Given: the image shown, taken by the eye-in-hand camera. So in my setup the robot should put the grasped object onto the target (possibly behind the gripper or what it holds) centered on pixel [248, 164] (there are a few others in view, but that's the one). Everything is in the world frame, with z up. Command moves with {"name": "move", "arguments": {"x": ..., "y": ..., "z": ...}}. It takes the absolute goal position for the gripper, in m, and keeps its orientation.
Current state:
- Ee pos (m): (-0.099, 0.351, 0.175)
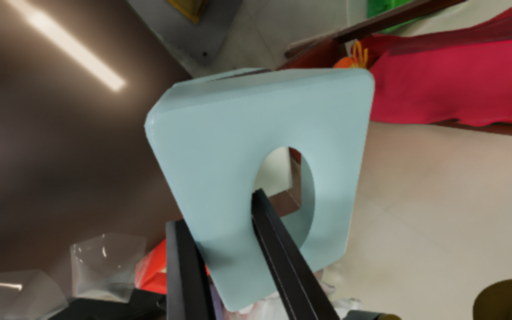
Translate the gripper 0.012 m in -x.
{"name": "move", "arguments": {"x": -0.111, "y": 0.351, "z": 0.175}}
